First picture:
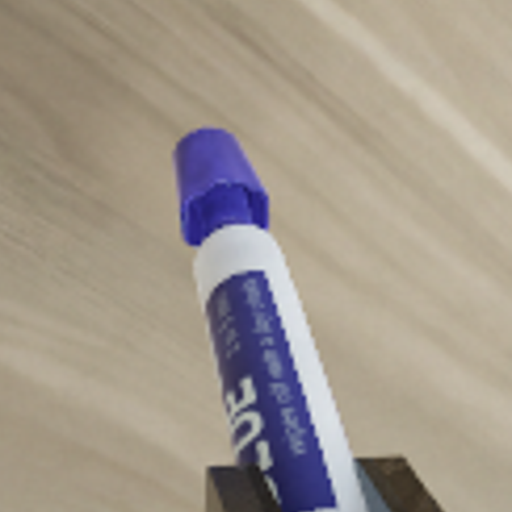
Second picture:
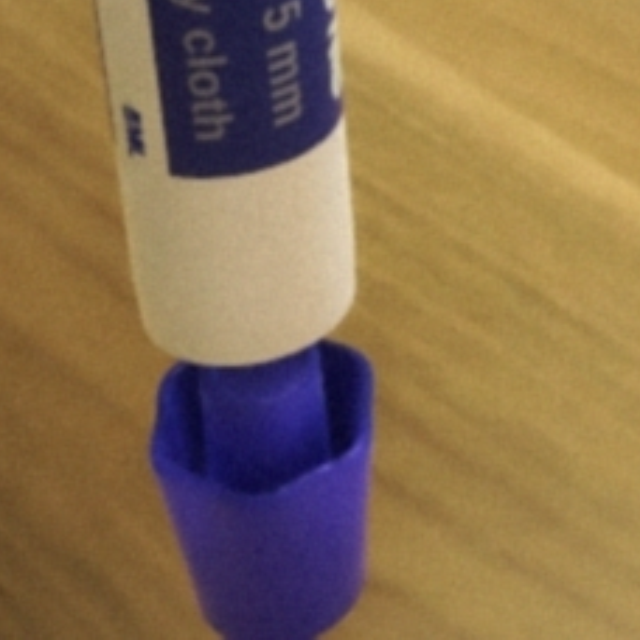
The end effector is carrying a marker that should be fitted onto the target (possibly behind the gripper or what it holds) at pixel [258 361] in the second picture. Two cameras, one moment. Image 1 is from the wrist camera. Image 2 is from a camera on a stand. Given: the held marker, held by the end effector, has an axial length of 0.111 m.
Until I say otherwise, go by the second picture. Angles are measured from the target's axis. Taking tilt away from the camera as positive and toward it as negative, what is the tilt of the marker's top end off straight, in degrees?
+9.4°
